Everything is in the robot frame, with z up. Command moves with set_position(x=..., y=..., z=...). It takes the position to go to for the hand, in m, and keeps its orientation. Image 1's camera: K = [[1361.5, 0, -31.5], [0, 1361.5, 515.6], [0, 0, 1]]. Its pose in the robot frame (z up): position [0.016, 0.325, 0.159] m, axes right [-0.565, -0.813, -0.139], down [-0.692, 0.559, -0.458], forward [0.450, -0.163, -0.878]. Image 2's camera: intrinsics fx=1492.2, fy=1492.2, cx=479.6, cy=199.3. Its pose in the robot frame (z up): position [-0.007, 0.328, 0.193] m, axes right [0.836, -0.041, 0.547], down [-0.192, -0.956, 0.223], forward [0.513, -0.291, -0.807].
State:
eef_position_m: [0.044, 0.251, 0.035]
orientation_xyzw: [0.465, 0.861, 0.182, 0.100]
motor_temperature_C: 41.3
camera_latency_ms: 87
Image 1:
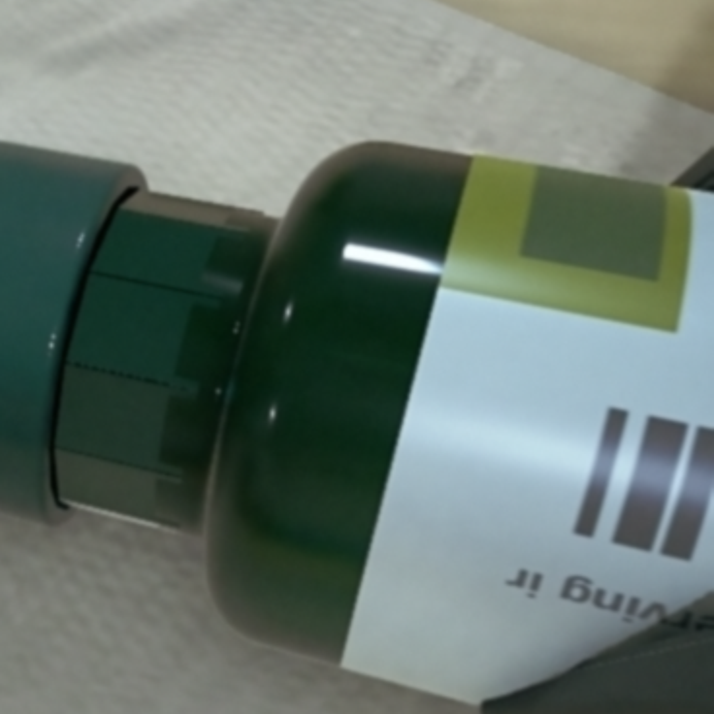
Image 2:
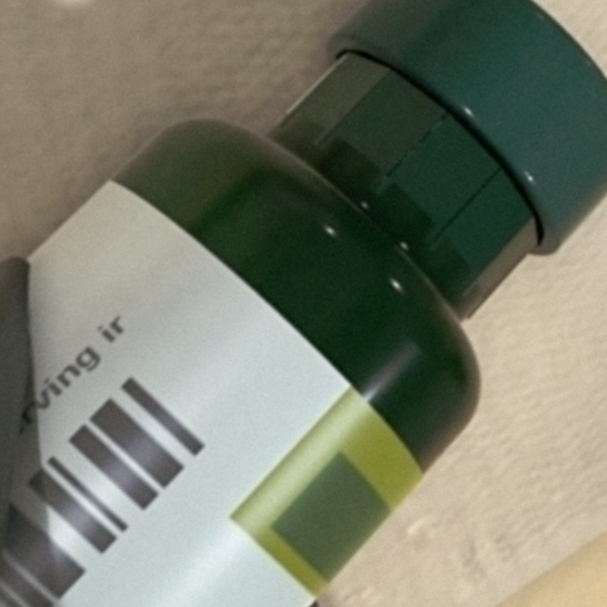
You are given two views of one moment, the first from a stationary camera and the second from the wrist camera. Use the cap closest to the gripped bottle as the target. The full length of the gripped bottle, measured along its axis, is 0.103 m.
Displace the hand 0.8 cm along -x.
set_position(x=0.036, y=0.251, z=0.035)

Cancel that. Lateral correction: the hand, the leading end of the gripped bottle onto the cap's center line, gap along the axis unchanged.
set_position(x=0.045, y=0.250, z=0.033)

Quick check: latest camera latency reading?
87 ms
